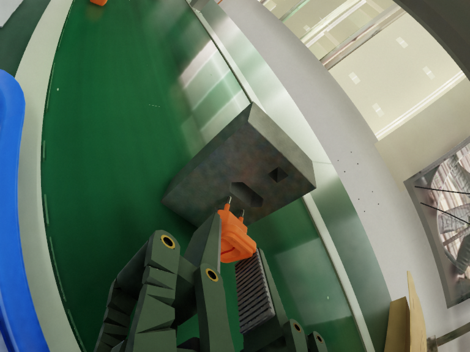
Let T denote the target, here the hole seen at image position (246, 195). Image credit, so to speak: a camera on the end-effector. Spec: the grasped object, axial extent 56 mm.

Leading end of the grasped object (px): (236,203)
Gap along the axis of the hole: 2 mm
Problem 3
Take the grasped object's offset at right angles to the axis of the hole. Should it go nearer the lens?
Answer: Yes
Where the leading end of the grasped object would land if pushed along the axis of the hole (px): (236,202)
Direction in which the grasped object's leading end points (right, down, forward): [0.15, -0.62, 0.77]
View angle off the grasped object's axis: 47°
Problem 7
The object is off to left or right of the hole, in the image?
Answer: Left
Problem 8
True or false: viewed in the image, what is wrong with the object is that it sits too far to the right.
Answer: False
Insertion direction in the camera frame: [0.16, -0.64, 0.75]
